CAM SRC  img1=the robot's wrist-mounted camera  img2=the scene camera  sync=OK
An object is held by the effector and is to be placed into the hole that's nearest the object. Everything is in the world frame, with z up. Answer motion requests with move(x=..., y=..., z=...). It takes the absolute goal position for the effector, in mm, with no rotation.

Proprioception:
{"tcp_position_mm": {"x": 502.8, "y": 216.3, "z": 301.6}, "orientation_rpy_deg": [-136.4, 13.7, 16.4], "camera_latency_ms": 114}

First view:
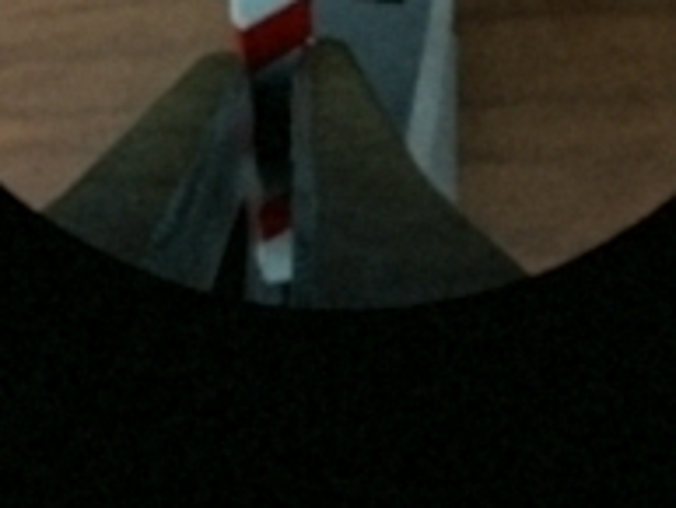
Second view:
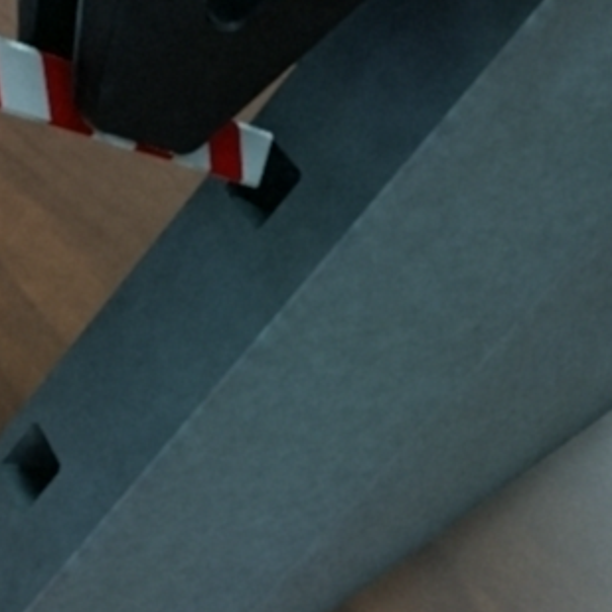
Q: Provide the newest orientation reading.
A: [-136.4, 13.7, 16.4]
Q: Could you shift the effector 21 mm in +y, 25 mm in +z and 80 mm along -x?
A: move(x=422.8, y=237.3, z=326.6)
